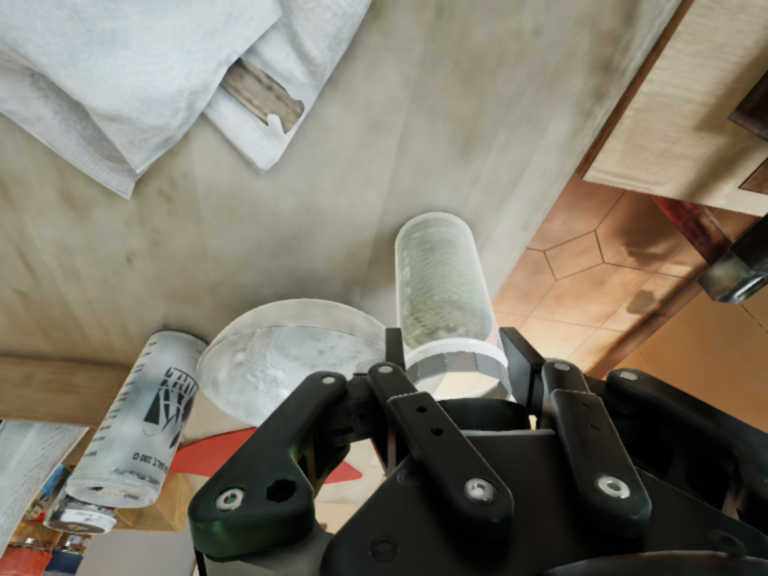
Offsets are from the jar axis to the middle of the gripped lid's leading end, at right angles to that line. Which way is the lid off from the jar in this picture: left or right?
right
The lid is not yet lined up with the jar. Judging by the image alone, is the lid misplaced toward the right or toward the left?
Toward the right
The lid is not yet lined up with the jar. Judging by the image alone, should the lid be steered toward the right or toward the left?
Toward the left
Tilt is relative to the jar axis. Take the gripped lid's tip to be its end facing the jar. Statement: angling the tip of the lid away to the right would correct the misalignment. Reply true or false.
false
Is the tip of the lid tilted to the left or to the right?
The tip is tilted to the right.
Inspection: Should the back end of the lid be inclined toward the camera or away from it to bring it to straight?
The back end should be inclined 11.8° toward the camera.
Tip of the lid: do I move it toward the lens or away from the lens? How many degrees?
Away from the lens, 11.8°
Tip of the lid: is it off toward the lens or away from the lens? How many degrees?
Toward the lens, 11.8°
